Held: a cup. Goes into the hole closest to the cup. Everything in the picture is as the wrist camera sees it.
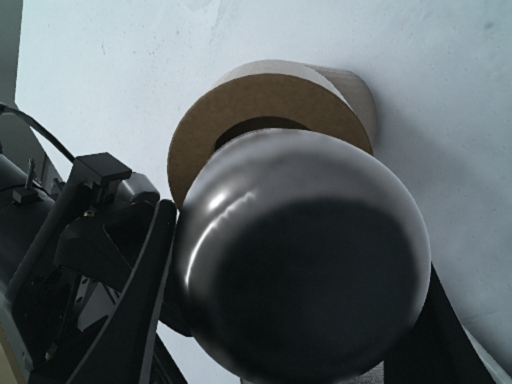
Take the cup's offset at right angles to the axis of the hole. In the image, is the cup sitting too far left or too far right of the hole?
Right
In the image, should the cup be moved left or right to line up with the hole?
Left
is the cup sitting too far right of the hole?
yes
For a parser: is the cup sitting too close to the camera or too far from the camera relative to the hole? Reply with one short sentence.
It is too close to the camera.
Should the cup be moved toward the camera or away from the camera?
away from the camera
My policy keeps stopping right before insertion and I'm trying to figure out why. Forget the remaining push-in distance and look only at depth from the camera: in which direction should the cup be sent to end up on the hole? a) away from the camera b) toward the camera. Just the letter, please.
a
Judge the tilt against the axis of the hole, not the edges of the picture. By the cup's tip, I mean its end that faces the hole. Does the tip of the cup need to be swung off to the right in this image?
Yes.
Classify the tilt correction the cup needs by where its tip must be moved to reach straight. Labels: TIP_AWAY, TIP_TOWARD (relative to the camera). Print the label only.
TIP_TOWARD
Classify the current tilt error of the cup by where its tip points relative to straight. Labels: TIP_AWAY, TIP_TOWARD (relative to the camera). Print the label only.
TIP_AWAY
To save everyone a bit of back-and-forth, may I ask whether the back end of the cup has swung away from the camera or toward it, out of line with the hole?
Toward
